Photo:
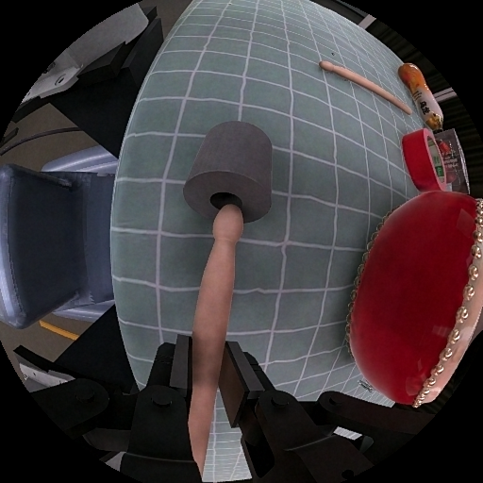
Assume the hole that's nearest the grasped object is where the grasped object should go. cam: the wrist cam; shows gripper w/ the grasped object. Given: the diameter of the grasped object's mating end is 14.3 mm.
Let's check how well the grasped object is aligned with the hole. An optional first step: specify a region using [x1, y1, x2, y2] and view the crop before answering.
[160, 160, 310, 310]
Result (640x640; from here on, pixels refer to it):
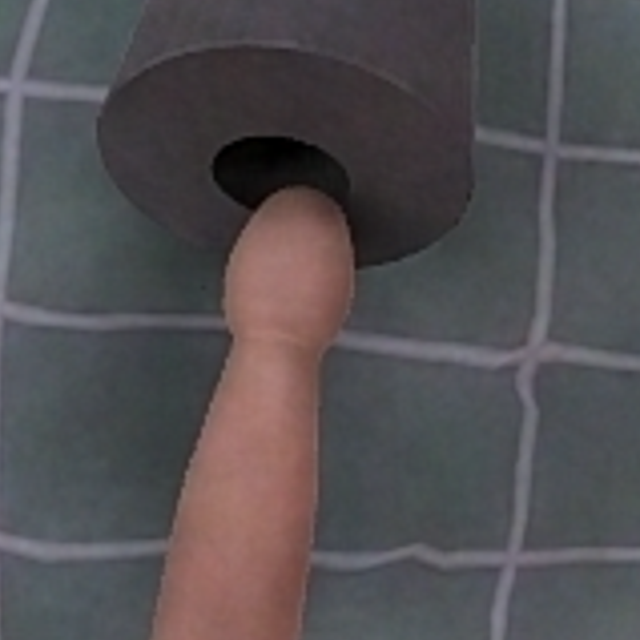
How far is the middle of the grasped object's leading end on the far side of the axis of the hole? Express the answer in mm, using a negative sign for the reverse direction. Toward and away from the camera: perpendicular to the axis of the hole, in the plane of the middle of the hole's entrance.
0.1
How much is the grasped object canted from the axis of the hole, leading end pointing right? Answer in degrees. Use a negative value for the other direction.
1.2
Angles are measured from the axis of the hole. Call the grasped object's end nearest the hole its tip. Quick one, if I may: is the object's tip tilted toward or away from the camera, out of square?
Toward
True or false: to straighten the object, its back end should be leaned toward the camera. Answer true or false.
true
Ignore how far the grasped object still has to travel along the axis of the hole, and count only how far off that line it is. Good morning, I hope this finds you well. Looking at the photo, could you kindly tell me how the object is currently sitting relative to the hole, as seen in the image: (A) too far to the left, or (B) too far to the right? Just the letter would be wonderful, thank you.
B
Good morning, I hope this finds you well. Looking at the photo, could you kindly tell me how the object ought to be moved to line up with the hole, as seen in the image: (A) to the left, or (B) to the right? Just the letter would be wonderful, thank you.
A
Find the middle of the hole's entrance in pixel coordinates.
(280, 179)
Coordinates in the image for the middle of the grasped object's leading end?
(307, 193)
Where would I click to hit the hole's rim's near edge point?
(287, 137)
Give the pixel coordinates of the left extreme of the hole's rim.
(211, 167)
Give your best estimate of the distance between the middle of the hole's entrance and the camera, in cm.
9.0 cm
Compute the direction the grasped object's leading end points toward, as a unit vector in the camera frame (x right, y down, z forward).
[0.16, -0.95, 0.26]
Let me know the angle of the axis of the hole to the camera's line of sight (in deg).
55.5
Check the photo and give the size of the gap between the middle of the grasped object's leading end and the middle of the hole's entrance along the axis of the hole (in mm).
1.2
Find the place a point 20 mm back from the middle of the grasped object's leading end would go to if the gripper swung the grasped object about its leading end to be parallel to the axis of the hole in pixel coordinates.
(280, 351)
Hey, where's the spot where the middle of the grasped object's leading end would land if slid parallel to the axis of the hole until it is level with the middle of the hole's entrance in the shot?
(309, 185)
